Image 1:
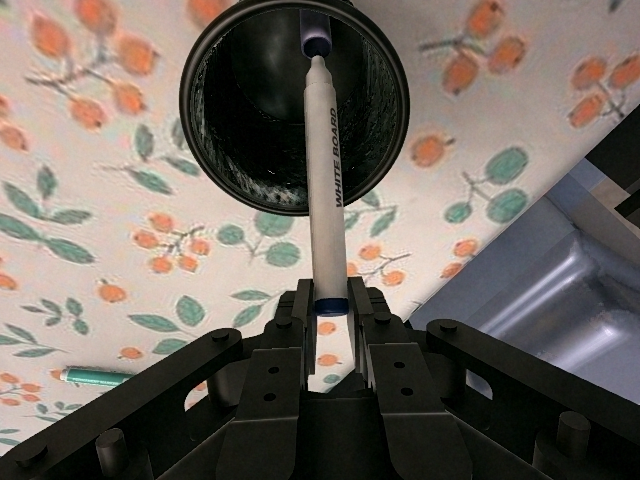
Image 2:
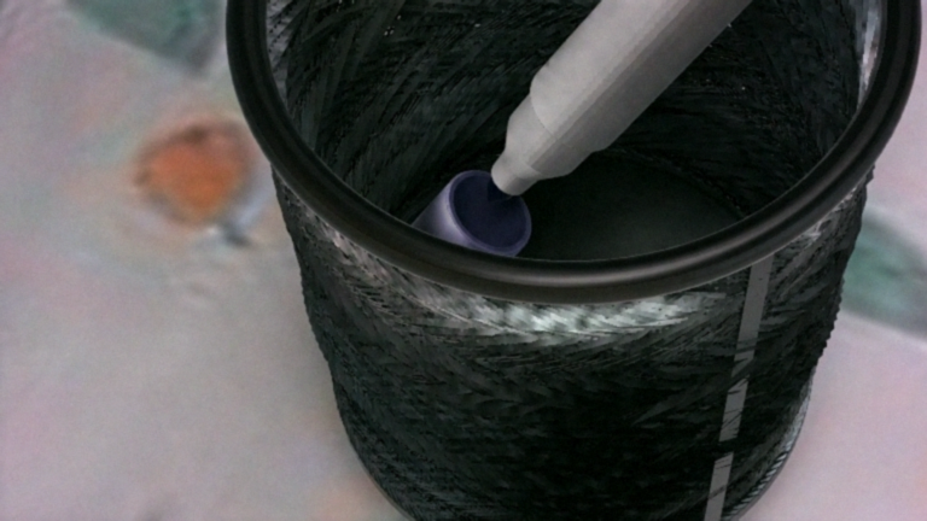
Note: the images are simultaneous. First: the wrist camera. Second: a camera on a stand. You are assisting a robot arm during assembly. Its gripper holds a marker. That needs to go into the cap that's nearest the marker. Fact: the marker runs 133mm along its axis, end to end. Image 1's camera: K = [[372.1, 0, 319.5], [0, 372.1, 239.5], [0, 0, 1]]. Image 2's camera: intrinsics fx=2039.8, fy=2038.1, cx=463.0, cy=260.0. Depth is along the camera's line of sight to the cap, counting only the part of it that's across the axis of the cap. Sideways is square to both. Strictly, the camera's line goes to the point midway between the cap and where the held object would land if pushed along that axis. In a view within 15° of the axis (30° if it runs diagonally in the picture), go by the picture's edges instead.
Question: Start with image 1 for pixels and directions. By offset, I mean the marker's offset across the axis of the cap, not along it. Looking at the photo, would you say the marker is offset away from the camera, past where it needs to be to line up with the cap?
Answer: No
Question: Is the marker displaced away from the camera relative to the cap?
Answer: No
